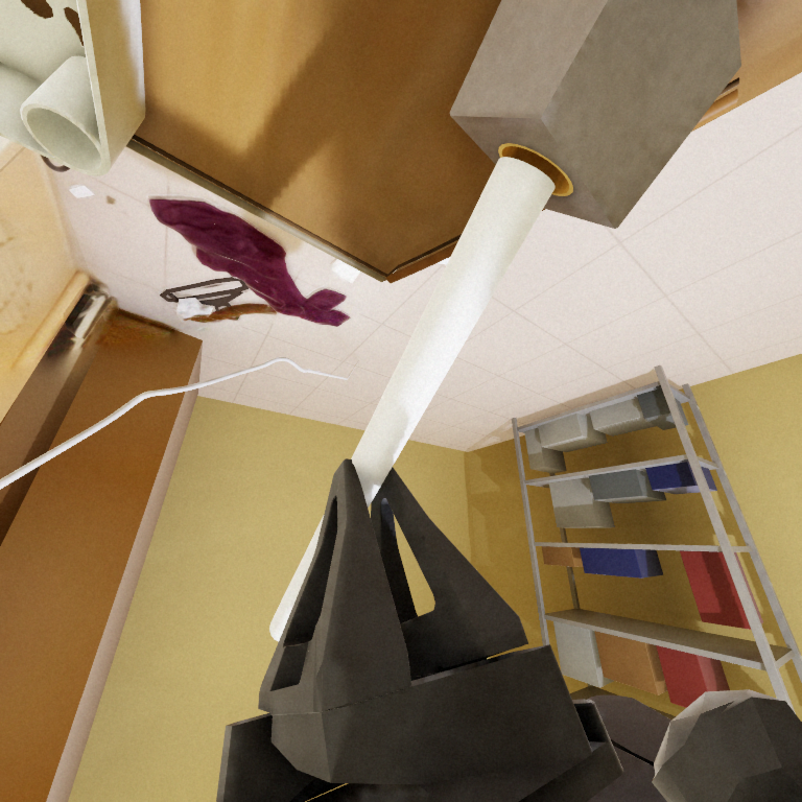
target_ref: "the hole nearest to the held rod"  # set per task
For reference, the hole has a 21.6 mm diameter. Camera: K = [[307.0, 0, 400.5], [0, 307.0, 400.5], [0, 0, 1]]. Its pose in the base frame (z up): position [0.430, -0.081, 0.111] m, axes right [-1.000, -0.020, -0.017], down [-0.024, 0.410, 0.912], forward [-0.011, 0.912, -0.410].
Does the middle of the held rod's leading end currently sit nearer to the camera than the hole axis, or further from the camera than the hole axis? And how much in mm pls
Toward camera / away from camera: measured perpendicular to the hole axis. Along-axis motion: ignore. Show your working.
Leading end at [526, 174], hole at [534, 171]
Gap along the axis ≈ 2.7 mm
Pushed straight in, it lands at [532, 164]
Its miss has a component of 5.1 px nearer to the camera
Scale that way ≈ 1.36 px/mm
Offset = 5.1 / 1.36 = 3.7 mm
Answer: Nearer, 3.7 mm
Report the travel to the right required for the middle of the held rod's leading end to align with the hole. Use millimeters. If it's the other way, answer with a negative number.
1.6
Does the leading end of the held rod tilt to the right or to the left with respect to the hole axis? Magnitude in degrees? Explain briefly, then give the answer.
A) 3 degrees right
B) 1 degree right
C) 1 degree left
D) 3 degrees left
Leading end at [526, 174]
50 mm back along its center line: [439, 336]
If it were straight, that would be at [431, 333]
The difference has a component of 8.2 px to the right
At about 2.91 px/mm, that's 8.2 / 2.91 = 2.8 mm
Its tail end leans asin(2.8 / 50) = 3° that way, so its leading end points to the left
Answer: D
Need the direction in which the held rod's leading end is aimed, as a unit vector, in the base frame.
[-0.40, -0.74, -0.55]
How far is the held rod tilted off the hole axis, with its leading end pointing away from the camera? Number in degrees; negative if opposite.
-1
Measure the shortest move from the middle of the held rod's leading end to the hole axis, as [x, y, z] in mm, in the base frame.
[-2.1, 2.9, -2.0]
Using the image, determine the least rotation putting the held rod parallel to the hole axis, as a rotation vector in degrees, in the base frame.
[1, 2, -3]
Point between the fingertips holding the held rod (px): [362, 467]
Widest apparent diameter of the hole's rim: 78 px
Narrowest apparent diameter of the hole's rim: 28 px
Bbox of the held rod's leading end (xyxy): [498, 156, 555, 191]
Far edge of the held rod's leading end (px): [521, 182]
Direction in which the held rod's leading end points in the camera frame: [0.42, -0.79, -0.44]
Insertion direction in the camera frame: [0.47, -0.77, -0.42]
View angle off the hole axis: 74 degrees
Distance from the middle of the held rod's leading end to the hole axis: 4.1 mm
